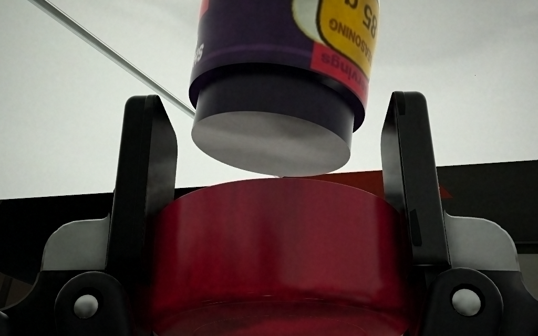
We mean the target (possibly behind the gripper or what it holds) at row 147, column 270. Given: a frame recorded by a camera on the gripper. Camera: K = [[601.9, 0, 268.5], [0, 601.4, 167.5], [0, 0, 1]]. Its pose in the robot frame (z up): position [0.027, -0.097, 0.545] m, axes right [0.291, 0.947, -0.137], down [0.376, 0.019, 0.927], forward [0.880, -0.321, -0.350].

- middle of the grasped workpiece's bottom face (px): (278,232)
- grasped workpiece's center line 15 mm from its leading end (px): (279,303)
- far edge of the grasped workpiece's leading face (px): (273,270)
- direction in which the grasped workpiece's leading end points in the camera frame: [0.00, -0.88, 0.47]
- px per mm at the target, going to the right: 3.8
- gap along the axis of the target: 28.9 mm
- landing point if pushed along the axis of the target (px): (295,107)
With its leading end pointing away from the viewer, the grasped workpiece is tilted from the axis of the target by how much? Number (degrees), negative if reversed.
7.5
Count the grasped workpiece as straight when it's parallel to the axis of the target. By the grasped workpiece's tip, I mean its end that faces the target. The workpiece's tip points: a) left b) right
a
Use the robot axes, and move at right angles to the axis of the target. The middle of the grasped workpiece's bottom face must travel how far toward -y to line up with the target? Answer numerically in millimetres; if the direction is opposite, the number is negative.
12.8
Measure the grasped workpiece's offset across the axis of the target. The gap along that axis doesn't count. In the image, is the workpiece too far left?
No
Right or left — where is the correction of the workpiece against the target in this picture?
Left
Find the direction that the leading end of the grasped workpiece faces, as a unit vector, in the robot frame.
[0.08, -0.16, -0.98]
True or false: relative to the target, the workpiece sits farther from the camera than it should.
False
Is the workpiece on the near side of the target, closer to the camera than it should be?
Yes
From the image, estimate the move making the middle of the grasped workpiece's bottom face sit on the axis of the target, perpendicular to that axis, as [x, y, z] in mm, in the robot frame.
[22.3, -12.8, 0.0]
